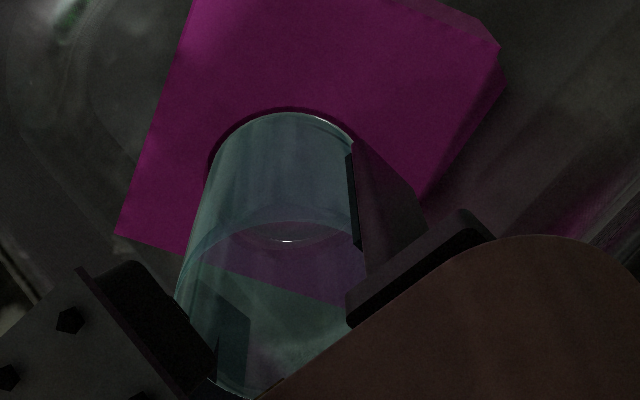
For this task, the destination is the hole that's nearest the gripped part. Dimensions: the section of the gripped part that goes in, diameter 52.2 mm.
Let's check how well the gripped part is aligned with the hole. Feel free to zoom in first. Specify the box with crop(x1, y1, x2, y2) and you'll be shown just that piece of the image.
crop(110, 0, 500, 390)
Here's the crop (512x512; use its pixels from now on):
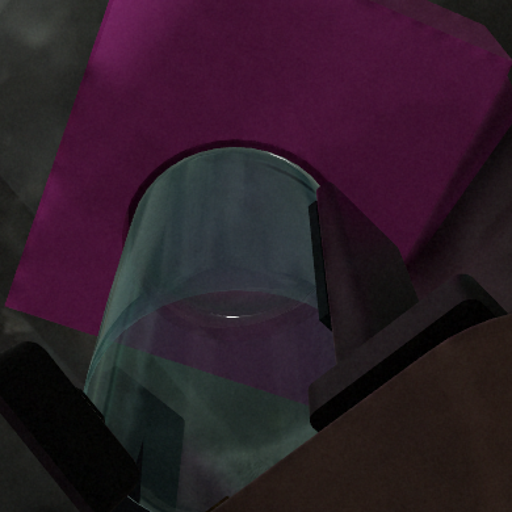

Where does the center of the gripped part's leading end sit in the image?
(235, 238)

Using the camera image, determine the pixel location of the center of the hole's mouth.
(236, 246)

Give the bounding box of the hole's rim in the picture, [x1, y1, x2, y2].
[122, 139, 349, 340]

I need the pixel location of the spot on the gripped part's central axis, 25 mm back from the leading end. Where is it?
(235, 290)

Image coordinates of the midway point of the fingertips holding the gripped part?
(241, 318)

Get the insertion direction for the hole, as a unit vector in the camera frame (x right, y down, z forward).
[-0.03, -0.48, 0.88]

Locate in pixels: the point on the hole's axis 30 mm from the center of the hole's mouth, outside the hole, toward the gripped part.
(235, 307)

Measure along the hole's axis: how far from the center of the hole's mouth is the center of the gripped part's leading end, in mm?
6.6 mm

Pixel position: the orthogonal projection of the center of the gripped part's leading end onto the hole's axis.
(236, 258)

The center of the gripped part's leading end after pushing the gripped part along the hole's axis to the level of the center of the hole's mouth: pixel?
(235, 226)

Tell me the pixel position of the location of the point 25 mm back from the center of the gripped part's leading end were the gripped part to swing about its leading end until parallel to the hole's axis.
(234, 290)

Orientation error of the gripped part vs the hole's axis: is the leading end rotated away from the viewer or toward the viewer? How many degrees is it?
0°

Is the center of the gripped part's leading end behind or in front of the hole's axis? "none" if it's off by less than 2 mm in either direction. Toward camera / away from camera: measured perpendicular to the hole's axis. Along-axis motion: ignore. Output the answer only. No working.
in front

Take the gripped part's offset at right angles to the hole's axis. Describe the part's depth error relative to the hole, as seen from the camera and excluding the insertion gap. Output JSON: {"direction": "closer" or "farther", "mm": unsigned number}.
{"direction": "closer", "mm": 5.5}

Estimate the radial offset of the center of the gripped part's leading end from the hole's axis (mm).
5.5 mm
